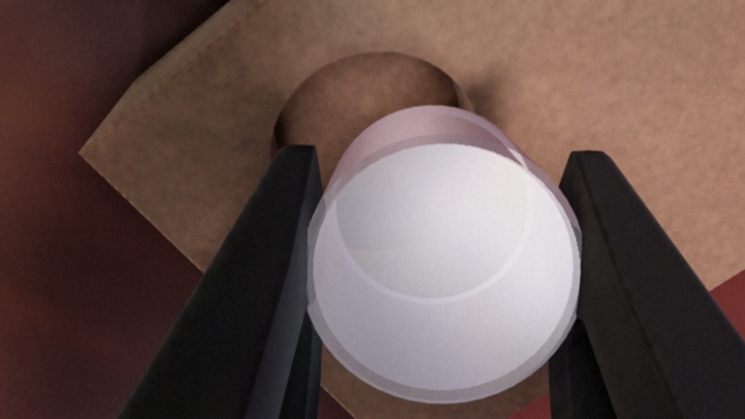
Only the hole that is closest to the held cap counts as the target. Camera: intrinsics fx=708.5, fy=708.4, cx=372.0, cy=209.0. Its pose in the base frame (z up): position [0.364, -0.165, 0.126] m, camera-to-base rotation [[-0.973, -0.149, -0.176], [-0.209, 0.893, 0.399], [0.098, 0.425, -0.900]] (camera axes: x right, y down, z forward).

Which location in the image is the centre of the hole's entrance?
(377, 157)

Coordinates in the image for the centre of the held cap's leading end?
(431, 209)

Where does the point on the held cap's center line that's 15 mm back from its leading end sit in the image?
(437, 245)

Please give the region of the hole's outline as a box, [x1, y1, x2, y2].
[270, 51, 481, 250]

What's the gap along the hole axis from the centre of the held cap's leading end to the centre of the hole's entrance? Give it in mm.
12 mm

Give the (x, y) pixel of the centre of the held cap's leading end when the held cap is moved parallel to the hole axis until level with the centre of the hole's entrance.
(416, 171)

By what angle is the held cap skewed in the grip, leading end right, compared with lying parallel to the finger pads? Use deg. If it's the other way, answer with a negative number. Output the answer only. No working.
0

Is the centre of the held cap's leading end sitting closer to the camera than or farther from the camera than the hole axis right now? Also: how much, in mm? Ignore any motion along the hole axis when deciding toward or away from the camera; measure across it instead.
4 mm farther

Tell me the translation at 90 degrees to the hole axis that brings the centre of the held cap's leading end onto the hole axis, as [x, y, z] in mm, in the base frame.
[5.7, -1.2, 0.0]

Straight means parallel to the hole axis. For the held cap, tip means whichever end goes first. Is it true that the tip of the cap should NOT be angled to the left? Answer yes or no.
no

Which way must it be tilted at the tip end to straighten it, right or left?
left

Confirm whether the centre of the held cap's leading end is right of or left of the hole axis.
right

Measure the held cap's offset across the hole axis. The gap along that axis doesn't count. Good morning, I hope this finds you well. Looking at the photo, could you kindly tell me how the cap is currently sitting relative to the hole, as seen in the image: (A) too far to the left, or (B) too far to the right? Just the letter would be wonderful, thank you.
B

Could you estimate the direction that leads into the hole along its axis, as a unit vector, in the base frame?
[0.00, 0.00, -1.00]

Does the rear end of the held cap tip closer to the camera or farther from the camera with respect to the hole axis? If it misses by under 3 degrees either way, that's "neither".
closer

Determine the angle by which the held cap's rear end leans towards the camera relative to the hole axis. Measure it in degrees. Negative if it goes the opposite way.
13

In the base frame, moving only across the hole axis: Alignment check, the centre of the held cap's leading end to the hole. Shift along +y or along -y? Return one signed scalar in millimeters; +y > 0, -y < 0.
-1
